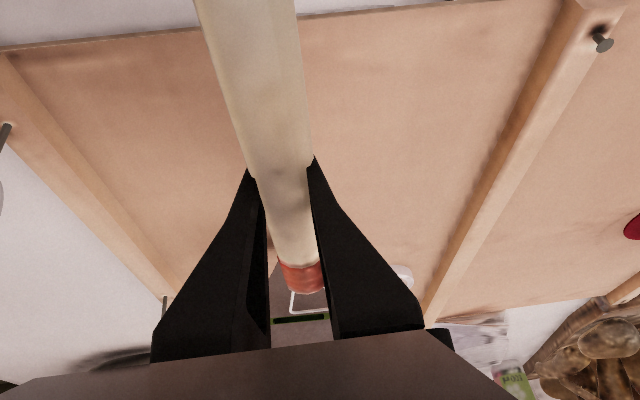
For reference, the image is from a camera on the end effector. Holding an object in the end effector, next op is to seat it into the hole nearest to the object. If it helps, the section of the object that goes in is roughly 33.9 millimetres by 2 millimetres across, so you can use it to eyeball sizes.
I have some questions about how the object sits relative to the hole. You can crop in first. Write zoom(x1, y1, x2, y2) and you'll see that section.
zoom(240, 200, 380, 340)
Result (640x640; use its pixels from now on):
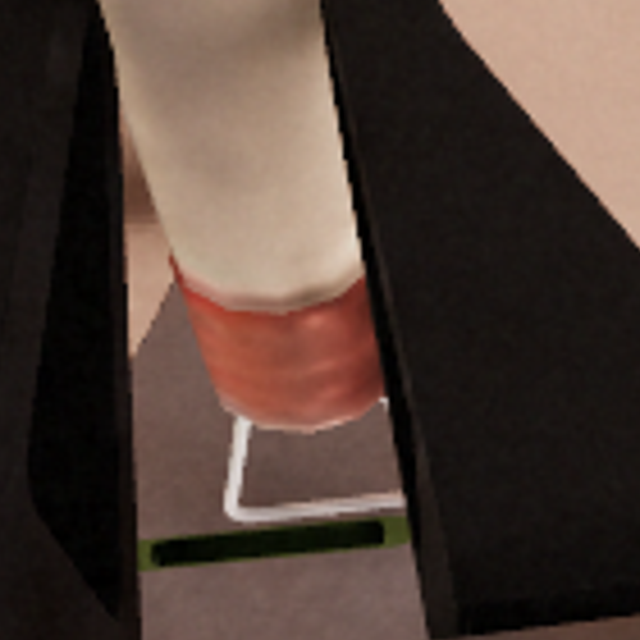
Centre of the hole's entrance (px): (267, 543)
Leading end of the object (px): (340, 508)
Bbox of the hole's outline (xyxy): [149, 518, 386, 567]
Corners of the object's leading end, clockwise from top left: (242, 513), (437, 491), (439, 503), (243, 525)
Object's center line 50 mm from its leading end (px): (311, 373)
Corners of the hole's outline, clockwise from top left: (149, 541), (384, 518), (386, 544), (150, 567)
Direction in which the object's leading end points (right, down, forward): [0.06, 0.57, 0.82]
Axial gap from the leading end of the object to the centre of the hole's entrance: 0.0065 m
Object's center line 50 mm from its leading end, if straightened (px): (315, 371)
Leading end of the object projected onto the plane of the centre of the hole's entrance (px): (343, 523)
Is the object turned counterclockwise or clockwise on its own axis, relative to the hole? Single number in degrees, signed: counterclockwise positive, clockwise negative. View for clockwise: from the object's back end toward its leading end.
1
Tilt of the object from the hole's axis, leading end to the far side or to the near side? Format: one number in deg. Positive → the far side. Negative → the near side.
0
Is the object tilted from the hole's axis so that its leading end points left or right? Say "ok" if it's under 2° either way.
ok
